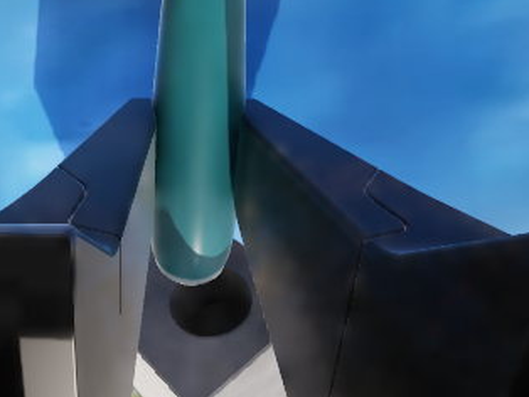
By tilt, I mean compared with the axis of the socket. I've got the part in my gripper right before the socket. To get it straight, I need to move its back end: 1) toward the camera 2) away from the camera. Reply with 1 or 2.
2

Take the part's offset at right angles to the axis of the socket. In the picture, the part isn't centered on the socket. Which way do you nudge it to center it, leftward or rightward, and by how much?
Rightward, 2 mm

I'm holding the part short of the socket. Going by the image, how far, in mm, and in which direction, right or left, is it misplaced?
2 mm, left

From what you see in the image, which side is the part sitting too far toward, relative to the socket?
The left

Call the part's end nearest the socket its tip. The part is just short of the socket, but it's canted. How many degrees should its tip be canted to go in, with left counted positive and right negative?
-14°

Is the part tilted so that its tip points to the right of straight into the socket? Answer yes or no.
no

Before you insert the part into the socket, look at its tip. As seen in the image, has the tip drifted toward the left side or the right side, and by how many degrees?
The left side, 14 degrees
